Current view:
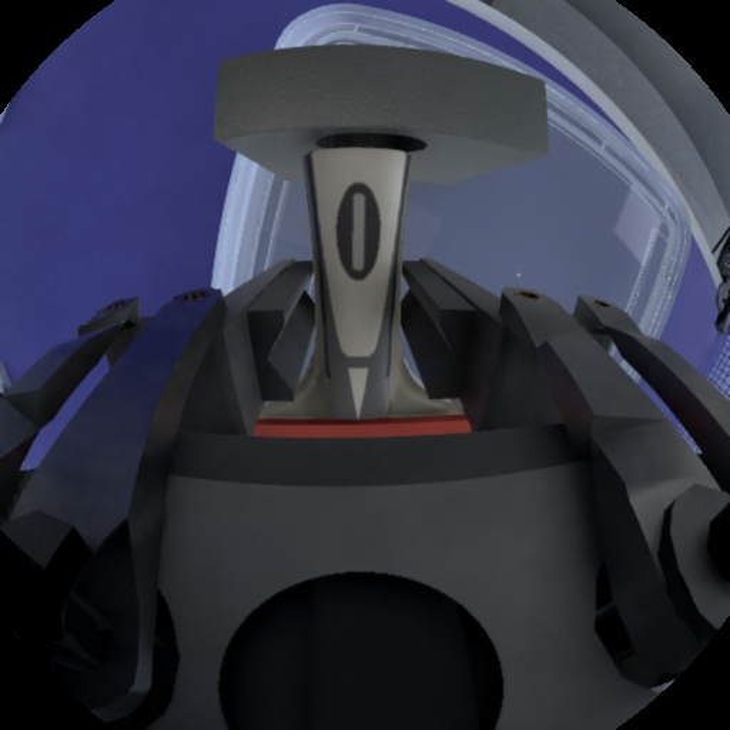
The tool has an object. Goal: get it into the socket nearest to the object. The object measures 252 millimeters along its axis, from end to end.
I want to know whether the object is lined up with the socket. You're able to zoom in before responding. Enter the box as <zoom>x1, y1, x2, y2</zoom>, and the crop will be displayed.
<zoom>220, 90, 620, 490</zoom>
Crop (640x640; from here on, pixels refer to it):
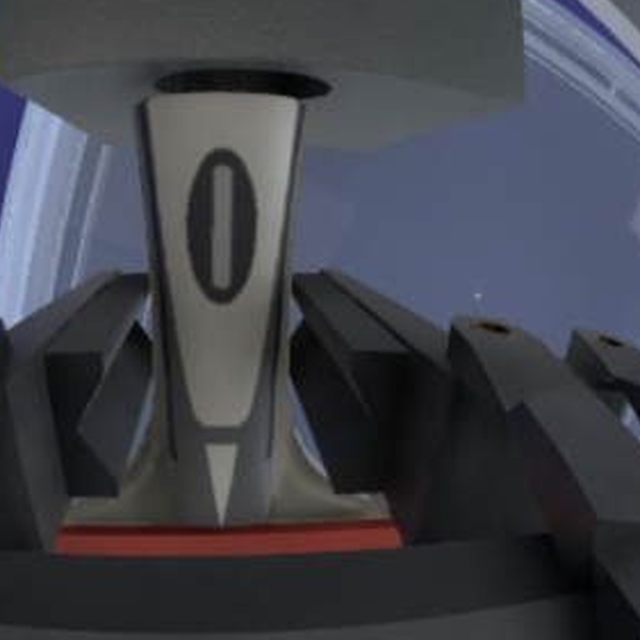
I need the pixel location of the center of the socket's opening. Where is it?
[242, 85]
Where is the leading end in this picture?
[221, 102]
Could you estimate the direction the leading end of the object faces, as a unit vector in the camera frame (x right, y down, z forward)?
[0.01, -0.87, -0.50]
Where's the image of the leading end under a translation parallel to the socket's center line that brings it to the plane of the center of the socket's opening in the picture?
[221, 82]
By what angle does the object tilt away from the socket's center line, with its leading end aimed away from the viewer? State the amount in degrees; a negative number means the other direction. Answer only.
-3.4
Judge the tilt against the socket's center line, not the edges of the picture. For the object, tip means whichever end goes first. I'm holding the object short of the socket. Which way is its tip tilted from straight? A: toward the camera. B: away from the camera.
A
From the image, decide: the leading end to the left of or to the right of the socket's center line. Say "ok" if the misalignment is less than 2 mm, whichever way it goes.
Left
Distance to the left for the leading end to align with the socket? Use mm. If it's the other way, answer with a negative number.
-4
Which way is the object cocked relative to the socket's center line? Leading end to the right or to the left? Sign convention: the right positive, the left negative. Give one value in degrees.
-0.2
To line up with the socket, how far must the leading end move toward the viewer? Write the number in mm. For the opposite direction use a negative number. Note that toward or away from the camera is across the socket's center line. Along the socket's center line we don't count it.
-3
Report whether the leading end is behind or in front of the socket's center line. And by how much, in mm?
In front, 3 mm
